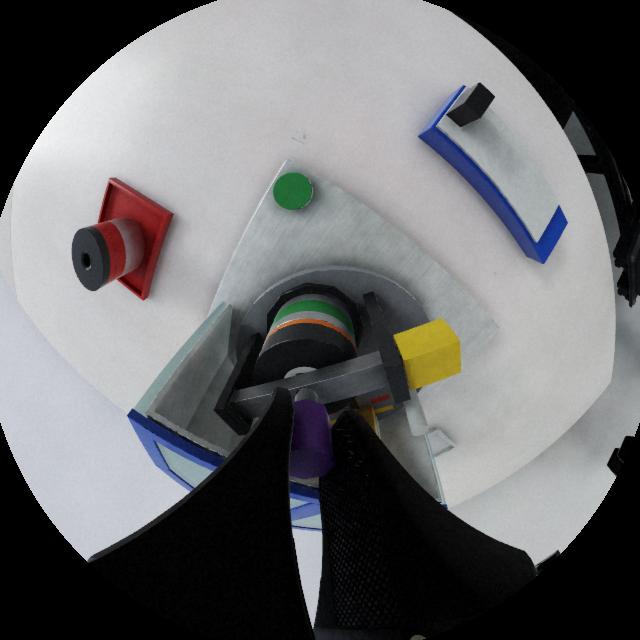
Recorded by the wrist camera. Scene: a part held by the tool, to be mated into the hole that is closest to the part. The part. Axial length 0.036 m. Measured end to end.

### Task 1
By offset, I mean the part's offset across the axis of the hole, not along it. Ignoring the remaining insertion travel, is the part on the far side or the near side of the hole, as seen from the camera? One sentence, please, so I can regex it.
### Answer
It is on the near side.
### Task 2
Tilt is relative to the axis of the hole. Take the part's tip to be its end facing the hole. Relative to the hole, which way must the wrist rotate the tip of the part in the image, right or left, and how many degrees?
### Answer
Right, 4 degrees
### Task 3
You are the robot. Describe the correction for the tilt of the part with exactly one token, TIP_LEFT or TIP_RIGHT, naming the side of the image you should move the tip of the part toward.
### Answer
TIP_RIGHT
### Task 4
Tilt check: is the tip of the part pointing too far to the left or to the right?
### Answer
left
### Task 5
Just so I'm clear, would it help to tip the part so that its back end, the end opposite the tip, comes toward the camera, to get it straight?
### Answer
No
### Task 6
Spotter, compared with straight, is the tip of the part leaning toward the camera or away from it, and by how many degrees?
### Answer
Away from the camera, 10°
